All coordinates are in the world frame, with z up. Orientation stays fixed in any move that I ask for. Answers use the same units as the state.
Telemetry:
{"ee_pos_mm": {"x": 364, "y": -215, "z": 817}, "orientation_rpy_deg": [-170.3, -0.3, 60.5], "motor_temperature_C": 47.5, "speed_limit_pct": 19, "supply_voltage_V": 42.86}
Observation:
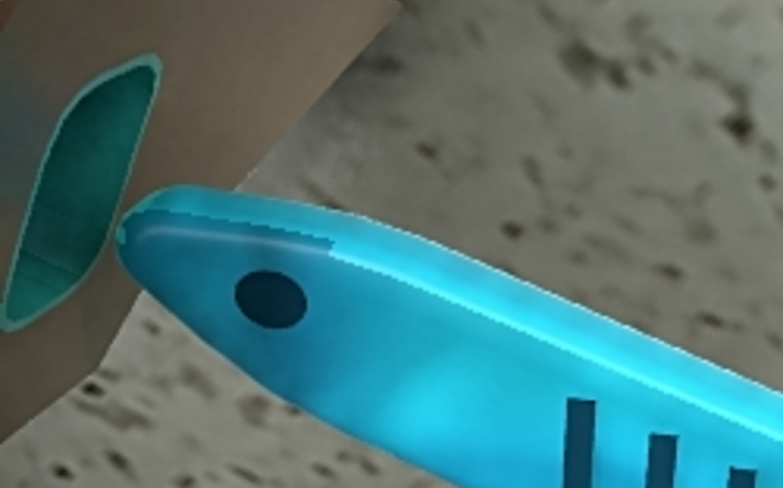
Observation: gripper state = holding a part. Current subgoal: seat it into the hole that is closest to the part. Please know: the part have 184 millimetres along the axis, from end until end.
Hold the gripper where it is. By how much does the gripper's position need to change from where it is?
{"x": 0, "y": 0, "z": 0}
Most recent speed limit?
19%
